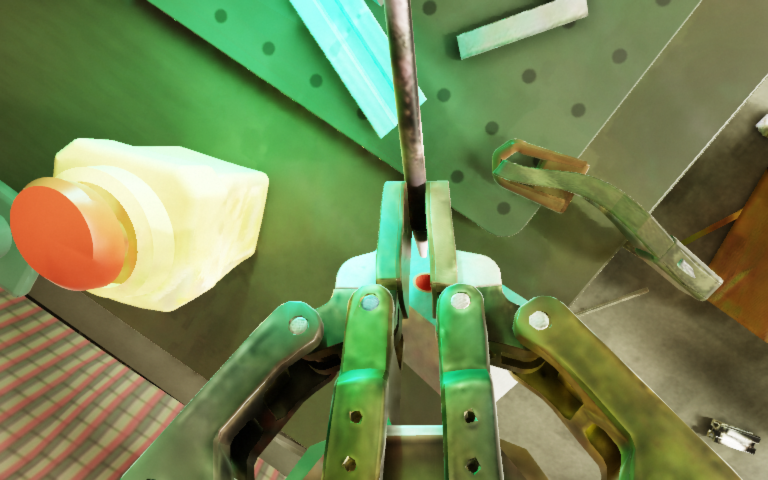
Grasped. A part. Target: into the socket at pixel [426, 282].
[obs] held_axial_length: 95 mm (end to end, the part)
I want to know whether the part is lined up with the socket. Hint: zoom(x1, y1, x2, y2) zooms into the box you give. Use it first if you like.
zoom(340, 160, 500, 320)
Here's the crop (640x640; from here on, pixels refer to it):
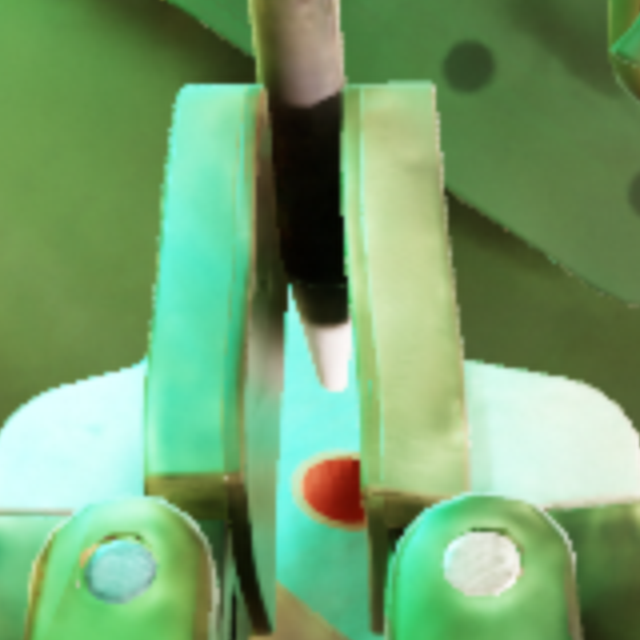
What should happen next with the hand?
Move the part 6.9 mm toward the camera. Then slide it straight in.
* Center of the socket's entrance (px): (347, 489)
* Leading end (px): (332, 384)
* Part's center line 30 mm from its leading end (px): (302, 94)
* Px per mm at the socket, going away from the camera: 8.1
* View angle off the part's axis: 49°
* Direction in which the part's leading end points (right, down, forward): [0.13, 0.77, 0.62]
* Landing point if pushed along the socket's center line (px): (338, 435)
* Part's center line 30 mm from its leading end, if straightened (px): (298, 97)
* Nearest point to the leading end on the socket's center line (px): (341, 438)
